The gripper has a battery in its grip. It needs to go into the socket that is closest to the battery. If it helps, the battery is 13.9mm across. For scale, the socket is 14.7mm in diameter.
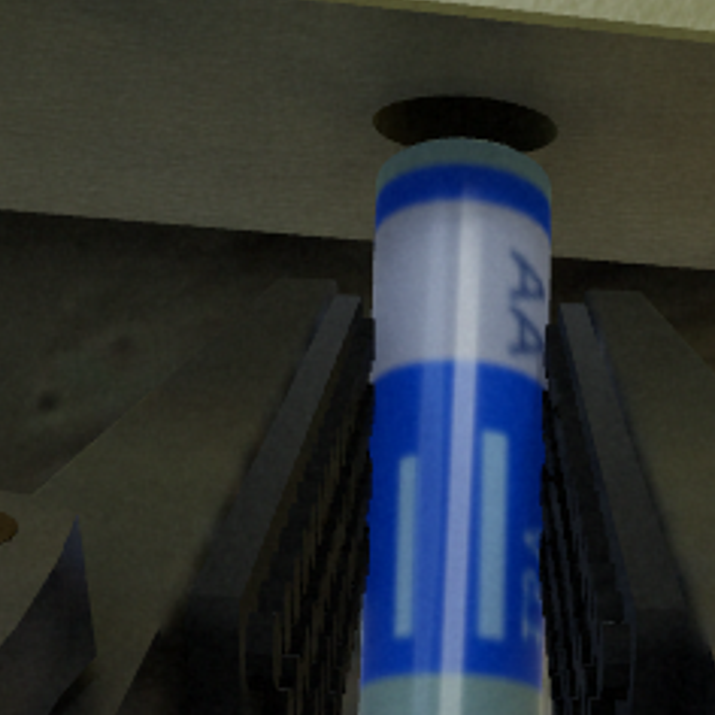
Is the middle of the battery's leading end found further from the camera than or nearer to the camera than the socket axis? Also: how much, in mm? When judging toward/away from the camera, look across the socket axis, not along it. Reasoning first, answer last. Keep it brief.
Leading end at (464, 181), socket at (465, 128)
Gap along the axis ≈ 4.0 mm
Pushed straight in, it lands at (466, 129)
Its miss has a component of 1.6 px further from the camera
Scale that way ≈ 4.1 px/mm
Offset = 1.6 / 4.1 = 0.4 mm
=> Further, 0.4 mm

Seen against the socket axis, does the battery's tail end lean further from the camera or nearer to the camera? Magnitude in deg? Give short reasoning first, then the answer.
If it were straight, the battery would be seen about 74° from end-on
It's seen about 61° from end-on
Its tail end leans 74 - 61 = 13° nearer to the camera, so its leading end points further from the camera
=> Nearer, 13 degrees

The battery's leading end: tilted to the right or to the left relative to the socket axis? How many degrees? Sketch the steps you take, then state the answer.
Leading end at (464, 181)
30 mm back along its center line: (455, 542)
If it were straight, that would be at (449, 558)
The difference has a component of 4.7 px to the right
At about 12.6 px/mm, that's 4.7 / 12.6 = 0.4 mm
Its tail end leans asin(0.4 / 30) = 1° that way, so its leading end points to the left
=> Left, 1 degree

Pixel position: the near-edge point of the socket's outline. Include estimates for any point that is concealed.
(466, 95)

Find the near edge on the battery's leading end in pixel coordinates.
(465, 133)

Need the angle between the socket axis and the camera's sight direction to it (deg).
72 degrees

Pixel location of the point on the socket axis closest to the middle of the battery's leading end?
(463, 179)
